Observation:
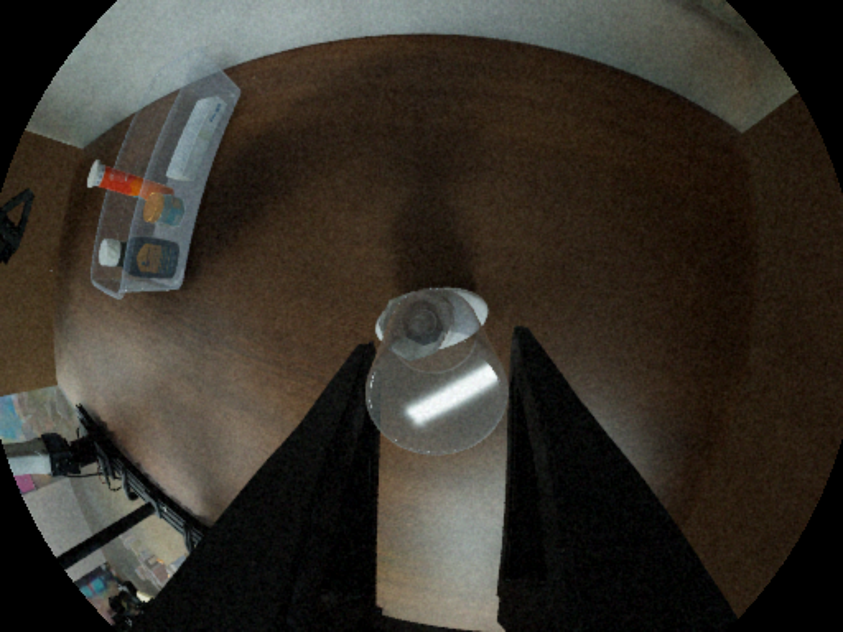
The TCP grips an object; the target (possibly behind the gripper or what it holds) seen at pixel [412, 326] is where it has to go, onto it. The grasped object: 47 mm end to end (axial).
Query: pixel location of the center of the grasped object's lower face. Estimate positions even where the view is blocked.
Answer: [433, 332]
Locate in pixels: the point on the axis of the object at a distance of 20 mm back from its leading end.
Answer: [434, 354]
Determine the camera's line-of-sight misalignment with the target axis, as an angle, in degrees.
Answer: 11
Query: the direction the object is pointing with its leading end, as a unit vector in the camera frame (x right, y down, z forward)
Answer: [0.02, -0.25, 0.97]
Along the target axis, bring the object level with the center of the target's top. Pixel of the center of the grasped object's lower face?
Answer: [435, 331]
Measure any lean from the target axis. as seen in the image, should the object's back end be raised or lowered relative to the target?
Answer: it should be raised.
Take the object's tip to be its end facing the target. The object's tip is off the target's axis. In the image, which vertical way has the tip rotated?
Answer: Up
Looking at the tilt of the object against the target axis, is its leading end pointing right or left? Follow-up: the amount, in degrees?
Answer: 7 degrees left
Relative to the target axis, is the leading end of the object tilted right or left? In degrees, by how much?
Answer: 7 degrees left
